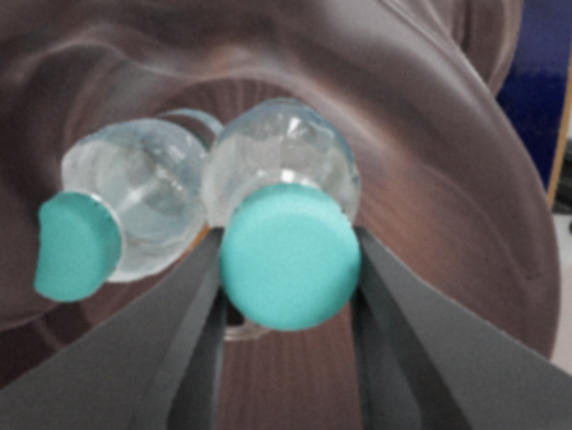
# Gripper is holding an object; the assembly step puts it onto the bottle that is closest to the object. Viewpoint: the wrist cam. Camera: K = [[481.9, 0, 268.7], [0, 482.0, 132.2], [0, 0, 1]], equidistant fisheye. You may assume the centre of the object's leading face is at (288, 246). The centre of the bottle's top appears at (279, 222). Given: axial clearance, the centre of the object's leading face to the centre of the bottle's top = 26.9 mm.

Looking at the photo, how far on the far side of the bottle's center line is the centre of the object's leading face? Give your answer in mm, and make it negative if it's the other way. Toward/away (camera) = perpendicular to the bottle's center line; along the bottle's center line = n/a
-2
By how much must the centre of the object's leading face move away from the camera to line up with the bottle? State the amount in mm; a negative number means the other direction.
2
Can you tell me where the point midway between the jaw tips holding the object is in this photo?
(288, 246)
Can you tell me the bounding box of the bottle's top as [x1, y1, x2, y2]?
[224, 169, 333, 272]
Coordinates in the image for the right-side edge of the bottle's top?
(333, 222)
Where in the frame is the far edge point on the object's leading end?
(288, 304)
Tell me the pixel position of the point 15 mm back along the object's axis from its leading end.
(290, 268)
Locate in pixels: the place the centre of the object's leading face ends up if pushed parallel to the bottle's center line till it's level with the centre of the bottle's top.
(287, 216)
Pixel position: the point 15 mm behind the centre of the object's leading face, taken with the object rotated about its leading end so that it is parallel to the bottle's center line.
(289, 268)
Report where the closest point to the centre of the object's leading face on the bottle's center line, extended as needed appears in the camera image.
(278, 253)
